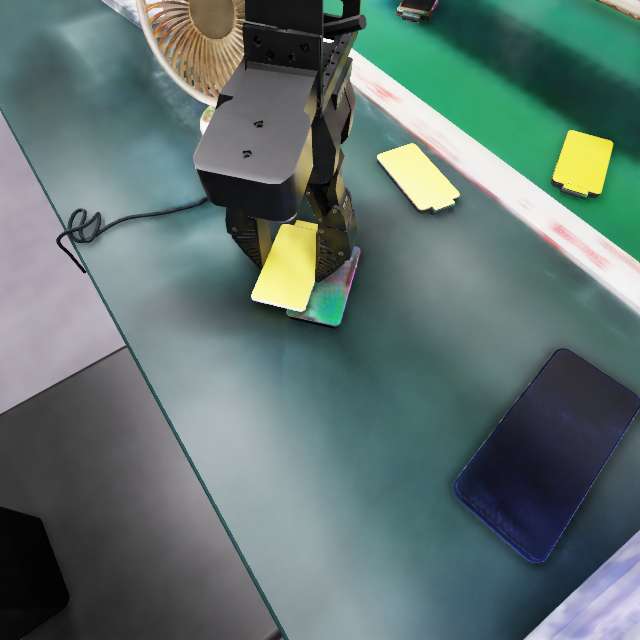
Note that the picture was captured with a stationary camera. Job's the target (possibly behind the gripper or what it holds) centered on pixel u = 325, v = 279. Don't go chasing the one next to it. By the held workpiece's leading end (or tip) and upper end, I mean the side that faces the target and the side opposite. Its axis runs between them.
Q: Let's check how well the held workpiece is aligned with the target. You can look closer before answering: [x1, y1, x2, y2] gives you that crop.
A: [160, 130, 410, 380]
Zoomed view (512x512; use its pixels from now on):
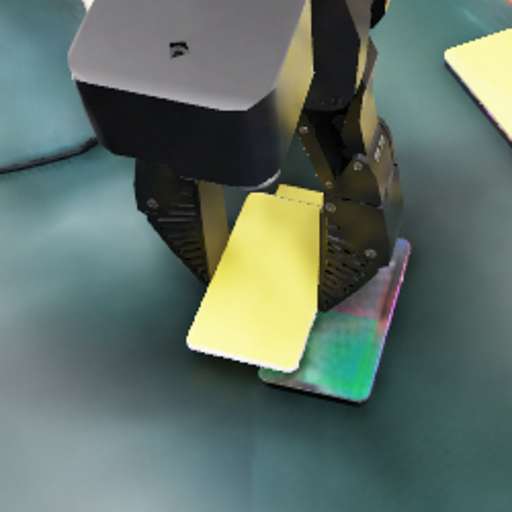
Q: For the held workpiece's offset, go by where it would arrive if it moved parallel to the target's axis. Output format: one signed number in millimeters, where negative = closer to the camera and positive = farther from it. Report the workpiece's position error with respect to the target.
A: 13
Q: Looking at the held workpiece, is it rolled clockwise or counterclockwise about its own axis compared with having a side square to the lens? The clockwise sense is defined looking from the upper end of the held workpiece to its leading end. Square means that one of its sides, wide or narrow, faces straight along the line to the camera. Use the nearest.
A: clockwise
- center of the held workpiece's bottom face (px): [271, 277]
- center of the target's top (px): [338, 305]
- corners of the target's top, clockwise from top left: [312, 218], [413, 238], [367, 403], [255, 378]
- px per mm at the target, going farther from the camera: 1.8
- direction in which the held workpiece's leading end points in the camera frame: [-0.03, 0.52, 0.85]
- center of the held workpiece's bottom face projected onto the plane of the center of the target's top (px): [271, 285]
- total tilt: 2°
